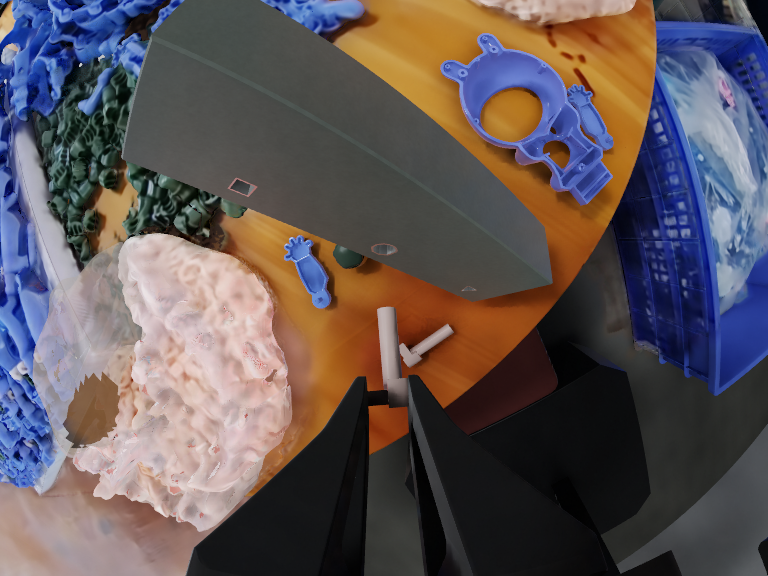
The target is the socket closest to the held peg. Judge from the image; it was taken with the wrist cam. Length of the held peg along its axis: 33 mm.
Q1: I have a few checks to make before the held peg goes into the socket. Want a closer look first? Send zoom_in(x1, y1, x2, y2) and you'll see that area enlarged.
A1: zoom_in(300, 200, 490, 390)
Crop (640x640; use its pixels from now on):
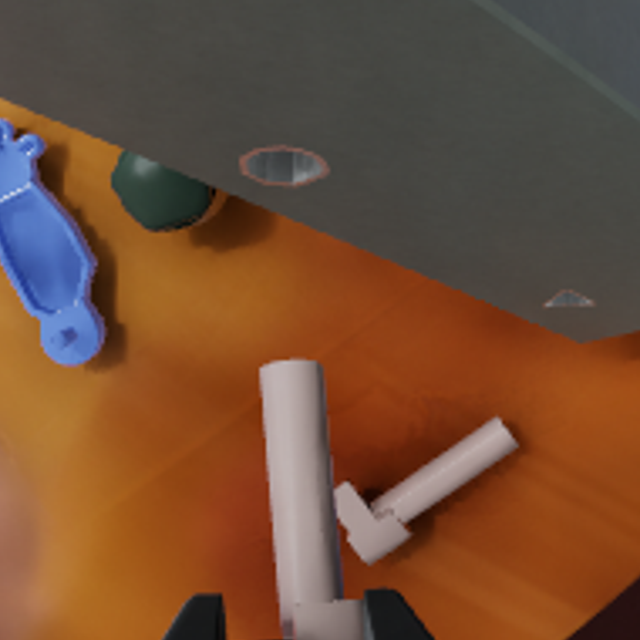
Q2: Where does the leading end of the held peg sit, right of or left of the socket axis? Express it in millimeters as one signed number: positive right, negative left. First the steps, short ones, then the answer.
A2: Leading end at (291, 368), socket at (283, 167)
Gap along the axis ≈ 20.9 mm
Pushed straight in, it lands at (300, 177)
Its miss has a component of 17.9 px right
Scale that way ≈ 9.54 px/mm
Offset = 17.9 / 9.54 = 1.9 mm
Final answer: 1.9
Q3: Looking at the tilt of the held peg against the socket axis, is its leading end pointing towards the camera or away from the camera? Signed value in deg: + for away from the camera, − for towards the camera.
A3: -1
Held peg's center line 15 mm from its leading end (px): (303, 517)
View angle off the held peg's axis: 75 deg
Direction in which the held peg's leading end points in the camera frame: [-0.08, -0.95, 0.32]
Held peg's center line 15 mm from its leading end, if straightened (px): (283, 517)
